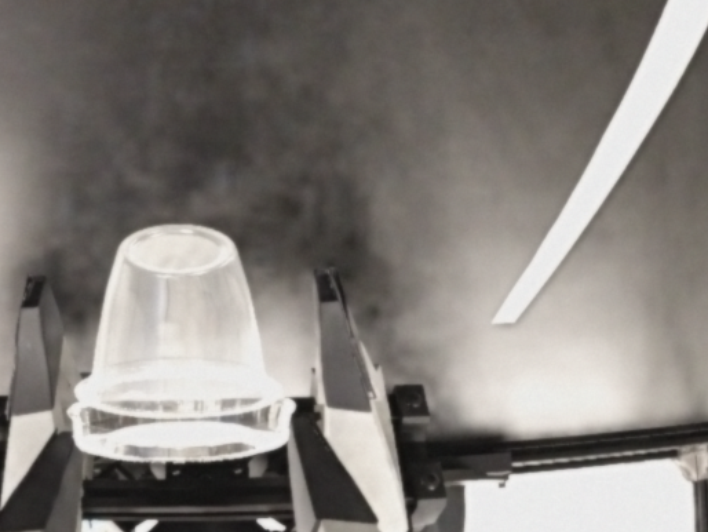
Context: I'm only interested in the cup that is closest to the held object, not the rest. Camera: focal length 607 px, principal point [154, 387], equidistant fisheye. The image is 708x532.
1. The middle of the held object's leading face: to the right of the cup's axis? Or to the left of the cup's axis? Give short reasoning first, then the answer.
Leading end at [181, 413], cup at [178, 399]
Gap along the axis ≈ 3.4 mm
Pushed straight on, it lands at [181, 397]
Its miss has a component of 3.0 px right
Scale that way ≈ 4.71 px/mm
Offset = 3.0 / 4.71 = 0.6 mm
So: right

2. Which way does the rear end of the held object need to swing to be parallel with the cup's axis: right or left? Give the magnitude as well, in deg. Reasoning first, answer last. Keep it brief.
Leading end at [181, 413]
10 mm back along its center line: [182, 460]
If it were straight, that would be at [181, 460]
The difference has a component of 1.0 px right
At about 4.84 px/mm, that's 1.0 / 4.84 = 0.2 mm
Its rear end leans asin(0.2 / 10) = 1° that way, so its leading end points left
So: left, 1°

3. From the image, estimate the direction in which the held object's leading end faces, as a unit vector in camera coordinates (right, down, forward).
[-0.02, -0.97, 0.24]

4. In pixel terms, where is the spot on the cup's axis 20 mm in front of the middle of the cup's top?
[178, 493]

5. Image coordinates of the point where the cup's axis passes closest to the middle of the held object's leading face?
[178, 415]
